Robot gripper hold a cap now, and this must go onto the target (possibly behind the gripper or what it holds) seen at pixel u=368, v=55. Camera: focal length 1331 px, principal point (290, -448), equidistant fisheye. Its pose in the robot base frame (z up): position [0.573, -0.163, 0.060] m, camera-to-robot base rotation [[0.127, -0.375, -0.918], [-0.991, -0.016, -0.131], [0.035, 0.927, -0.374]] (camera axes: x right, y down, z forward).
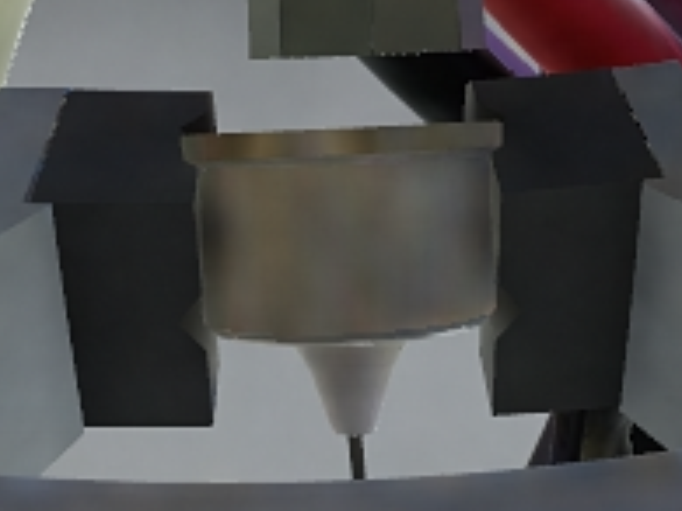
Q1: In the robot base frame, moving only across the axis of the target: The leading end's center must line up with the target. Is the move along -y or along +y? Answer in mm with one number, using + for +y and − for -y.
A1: -1
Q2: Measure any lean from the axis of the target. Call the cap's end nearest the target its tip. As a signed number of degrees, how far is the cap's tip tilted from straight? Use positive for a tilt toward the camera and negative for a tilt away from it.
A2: -4°
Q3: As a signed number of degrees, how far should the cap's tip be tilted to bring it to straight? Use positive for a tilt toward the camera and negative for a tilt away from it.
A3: +4°
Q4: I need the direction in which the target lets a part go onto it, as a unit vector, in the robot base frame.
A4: [0.00, 0.00, -1.00]
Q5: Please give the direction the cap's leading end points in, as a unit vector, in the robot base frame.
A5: [-0.08, -0.01, -1.00]
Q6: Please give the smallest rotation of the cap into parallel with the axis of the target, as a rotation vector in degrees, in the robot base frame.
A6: [0, -4, 0]
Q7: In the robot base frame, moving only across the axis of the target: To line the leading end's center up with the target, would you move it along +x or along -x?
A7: +x
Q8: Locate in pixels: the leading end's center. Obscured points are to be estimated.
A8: (341, 132)
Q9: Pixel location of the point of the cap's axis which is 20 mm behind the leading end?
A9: (354, 443)
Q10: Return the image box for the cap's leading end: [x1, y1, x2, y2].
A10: [181, 121, 500, 138]
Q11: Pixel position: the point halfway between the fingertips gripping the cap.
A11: (341, 161)
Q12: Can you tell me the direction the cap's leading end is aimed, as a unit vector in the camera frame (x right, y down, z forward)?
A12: [-0.04, -0.90, 0.44]
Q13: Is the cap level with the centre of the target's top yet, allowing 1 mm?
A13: no
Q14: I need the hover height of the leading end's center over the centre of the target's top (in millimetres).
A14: 5 mm
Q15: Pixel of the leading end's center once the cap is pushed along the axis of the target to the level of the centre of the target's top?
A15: (338, 56)
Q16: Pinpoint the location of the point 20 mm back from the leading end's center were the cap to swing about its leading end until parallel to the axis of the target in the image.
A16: (352, 437)
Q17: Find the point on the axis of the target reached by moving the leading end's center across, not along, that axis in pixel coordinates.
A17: (371, 134)
